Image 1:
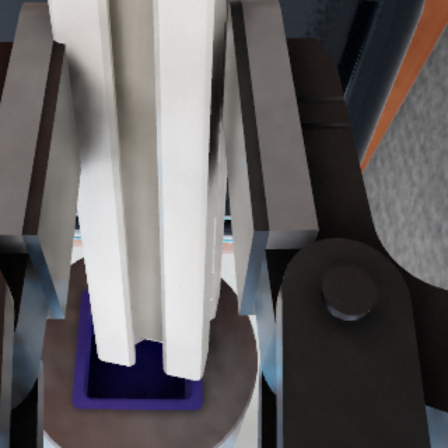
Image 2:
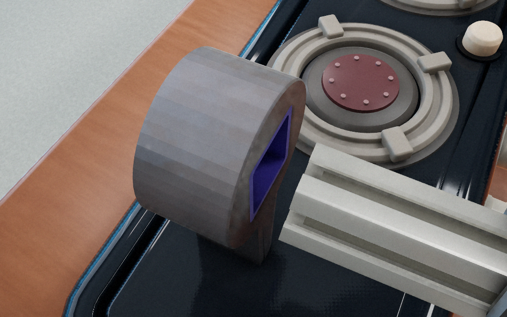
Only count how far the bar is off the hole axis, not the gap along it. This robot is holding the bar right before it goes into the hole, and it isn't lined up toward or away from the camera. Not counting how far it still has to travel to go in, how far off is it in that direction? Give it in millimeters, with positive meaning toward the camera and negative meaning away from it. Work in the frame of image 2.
+1.9 mm

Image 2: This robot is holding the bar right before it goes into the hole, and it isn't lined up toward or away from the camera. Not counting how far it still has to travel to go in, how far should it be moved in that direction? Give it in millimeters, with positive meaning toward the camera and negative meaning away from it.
-1.9 mm

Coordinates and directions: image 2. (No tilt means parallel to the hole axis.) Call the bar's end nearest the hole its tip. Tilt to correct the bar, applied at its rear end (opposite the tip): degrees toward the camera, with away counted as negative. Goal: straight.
6.8°

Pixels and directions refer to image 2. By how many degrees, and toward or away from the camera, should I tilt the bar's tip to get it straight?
6.8 degrees, away from the camera.

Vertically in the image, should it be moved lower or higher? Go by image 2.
Higher
